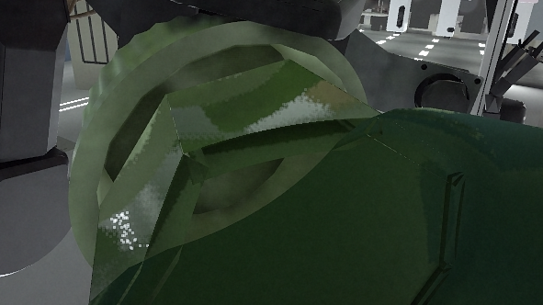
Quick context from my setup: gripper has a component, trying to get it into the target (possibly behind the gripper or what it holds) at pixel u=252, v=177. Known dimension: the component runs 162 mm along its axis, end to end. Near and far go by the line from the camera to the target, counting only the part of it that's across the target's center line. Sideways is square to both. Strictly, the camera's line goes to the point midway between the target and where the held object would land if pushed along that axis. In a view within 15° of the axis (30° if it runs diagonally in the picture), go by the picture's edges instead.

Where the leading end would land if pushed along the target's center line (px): [248, 178]
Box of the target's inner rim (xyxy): [99, 42, 357, 290]
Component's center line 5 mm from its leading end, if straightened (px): [283, 223]
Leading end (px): [259, 192]
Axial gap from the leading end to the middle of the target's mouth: 3 mm
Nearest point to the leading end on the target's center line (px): [264, 190]
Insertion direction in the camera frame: [-0.50, -0.31, 0.81]
